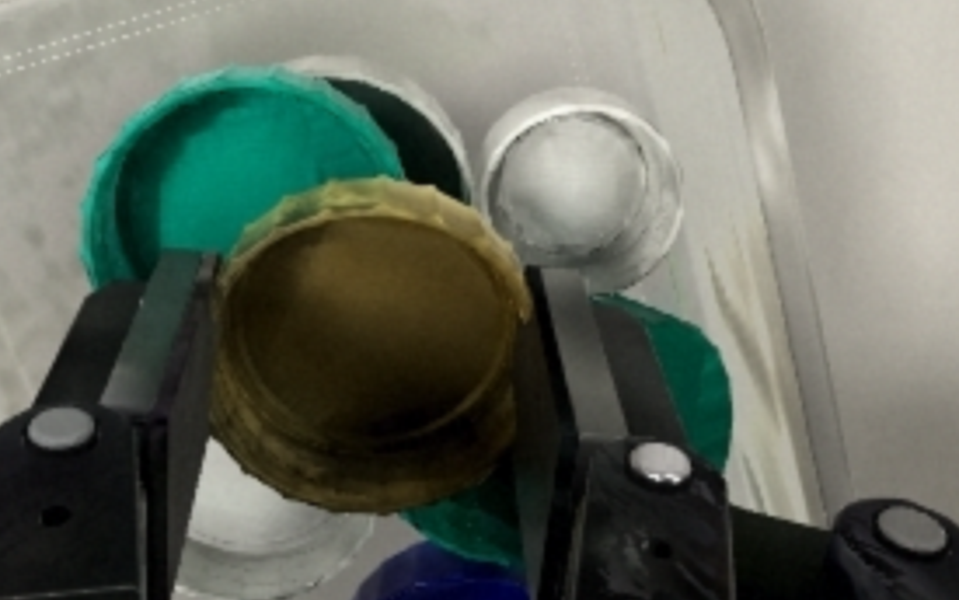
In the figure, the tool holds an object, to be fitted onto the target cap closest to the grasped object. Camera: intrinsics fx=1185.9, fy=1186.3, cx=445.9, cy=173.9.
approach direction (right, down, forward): [-0.04, -0.31, 0.95]
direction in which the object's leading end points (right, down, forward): [-0.04, -0.36, 0.93]
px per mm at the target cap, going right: 8.4
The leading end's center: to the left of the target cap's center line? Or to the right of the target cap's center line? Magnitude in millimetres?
right, 16.6 mm
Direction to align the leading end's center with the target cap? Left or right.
left
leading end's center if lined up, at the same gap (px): (245, 249)
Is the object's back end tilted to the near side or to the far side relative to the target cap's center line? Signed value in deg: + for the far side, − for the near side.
3
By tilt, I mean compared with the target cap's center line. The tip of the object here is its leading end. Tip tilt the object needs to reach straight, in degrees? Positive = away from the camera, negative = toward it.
+3°
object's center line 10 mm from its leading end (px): (370, 364)
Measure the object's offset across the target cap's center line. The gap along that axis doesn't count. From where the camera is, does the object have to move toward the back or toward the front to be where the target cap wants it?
front
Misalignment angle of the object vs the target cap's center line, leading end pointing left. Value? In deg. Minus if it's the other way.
1
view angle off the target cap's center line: 22 degrees
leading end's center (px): (372, 322)
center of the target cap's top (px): (247, 243)
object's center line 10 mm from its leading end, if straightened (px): (370, 359)
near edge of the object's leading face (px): (402, 173)
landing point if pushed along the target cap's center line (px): (372, 316)
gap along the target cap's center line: 1.8 mm
